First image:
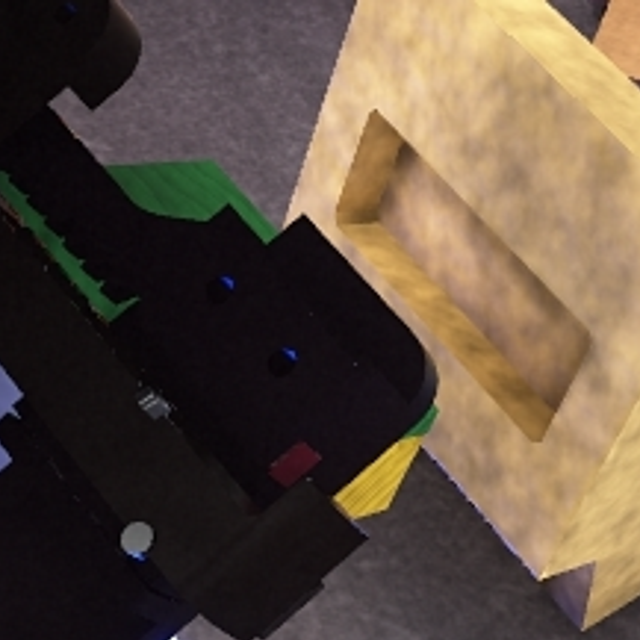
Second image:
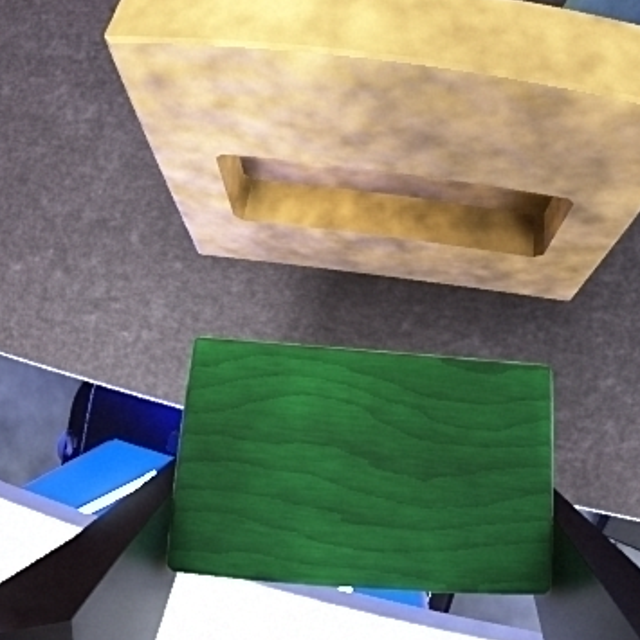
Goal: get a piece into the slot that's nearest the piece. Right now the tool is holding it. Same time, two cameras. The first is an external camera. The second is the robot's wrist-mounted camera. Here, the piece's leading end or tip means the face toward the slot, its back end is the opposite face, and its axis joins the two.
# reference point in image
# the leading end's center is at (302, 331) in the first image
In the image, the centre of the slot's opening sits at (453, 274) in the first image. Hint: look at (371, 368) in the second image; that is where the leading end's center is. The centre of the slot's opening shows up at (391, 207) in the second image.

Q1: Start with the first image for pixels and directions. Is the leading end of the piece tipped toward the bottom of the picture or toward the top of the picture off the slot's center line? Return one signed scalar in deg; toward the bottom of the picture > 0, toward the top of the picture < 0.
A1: -1
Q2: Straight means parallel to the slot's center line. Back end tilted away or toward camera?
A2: toward
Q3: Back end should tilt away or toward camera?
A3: away
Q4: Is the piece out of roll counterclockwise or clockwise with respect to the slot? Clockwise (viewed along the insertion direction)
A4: clockwise
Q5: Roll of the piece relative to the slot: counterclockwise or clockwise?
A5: clockwise
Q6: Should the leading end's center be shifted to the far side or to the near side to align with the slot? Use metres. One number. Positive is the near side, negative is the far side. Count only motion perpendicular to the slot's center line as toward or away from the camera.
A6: +0.0062
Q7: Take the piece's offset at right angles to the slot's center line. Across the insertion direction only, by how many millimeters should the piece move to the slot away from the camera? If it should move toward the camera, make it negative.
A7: -6.2 mm
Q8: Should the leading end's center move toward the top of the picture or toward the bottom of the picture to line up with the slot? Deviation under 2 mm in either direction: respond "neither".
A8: up
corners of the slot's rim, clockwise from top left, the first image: (372, 105), (595, 336), (537, 449), (331, 220)
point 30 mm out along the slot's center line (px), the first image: (332, 290)
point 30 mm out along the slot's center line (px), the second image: (373, 337)
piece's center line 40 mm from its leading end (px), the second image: (359, 558)
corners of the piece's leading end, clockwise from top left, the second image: (192, 333), (554, 362), (519, 397), (213, 373)
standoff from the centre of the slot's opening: 0.0340 m
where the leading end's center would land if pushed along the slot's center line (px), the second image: (390, 226)
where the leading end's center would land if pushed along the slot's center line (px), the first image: (439, 310)
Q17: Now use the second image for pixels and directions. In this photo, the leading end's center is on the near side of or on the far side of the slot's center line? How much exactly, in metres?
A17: far side, 0.0092 m
